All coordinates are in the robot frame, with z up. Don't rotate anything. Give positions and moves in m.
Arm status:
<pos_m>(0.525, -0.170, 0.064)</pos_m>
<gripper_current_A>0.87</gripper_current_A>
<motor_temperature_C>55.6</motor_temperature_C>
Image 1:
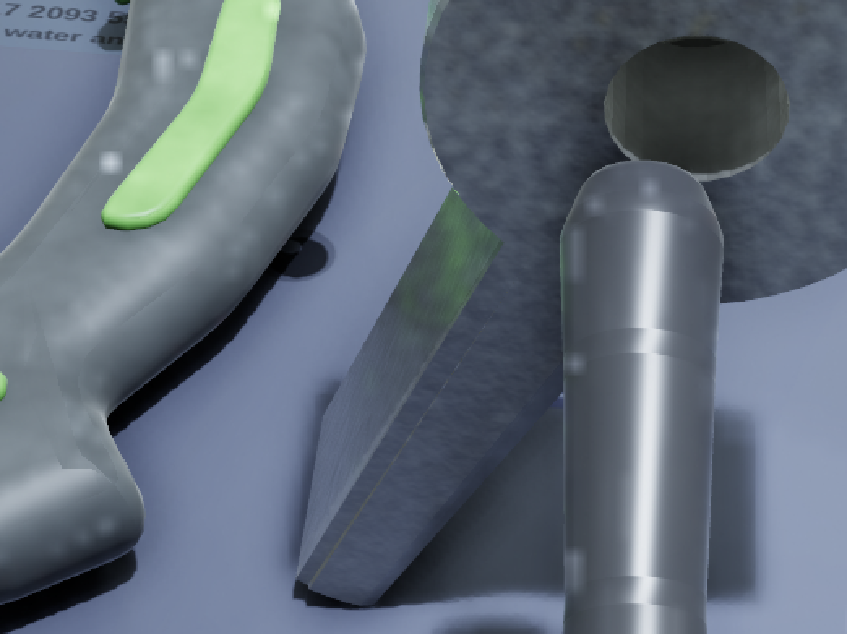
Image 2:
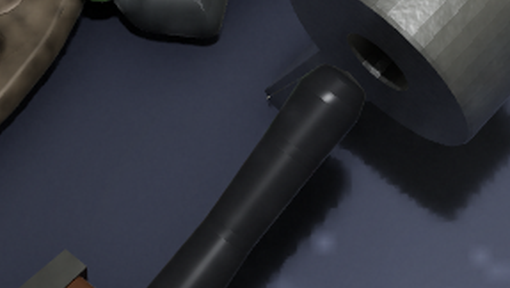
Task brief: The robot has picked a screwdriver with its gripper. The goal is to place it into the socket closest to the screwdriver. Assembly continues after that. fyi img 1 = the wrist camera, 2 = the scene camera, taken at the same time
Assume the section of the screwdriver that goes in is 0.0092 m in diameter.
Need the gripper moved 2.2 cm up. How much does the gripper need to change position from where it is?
(0.000, 0.000, 0.022)

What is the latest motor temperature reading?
55.6 C
